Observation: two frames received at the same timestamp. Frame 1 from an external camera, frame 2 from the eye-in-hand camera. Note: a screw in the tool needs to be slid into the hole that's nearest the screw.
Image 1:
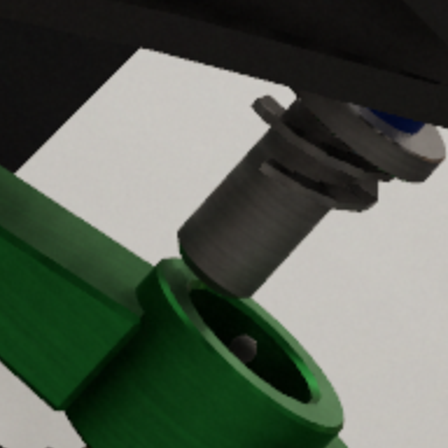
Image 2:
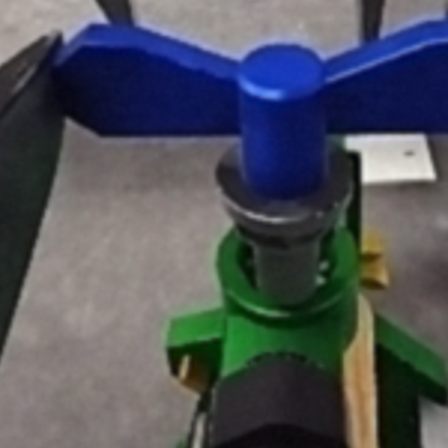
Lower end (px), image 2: (287, 284)
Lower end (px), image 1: (207, 271)
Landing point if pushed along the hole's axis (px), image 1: (191, 288)
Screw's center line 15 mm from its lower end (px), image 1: (287, 182)
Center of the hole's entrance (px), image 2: (286, 255)
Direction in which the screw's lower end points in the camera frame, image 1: [-0.64, 0.71, 0.28]
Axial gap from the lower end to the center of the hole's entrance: 2.9 mm
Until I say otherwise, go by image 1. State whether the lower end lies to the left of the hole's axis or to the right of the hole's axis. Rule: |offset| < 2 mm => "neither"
Left
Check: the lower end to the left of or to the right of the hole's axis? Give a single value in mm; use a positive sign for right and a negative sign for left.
-9.9
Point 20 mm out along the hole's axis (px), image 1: (363, 224)
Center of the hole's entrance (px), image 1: (254, 342)
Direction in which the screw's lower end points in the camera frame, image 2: [0.04, 0.83, 0.56]
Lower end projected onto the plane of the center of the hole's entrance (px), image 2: (287, 293)
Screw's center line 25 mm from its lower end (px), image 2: (284, 192)
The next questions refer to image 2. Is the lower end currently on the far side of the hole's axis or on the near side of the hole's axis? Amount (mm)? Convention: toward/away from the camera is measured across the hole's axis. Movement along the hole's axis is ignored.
10.0 mm to the near side
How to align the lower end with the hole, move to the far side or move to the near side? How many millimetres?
10.0 mm to the far side
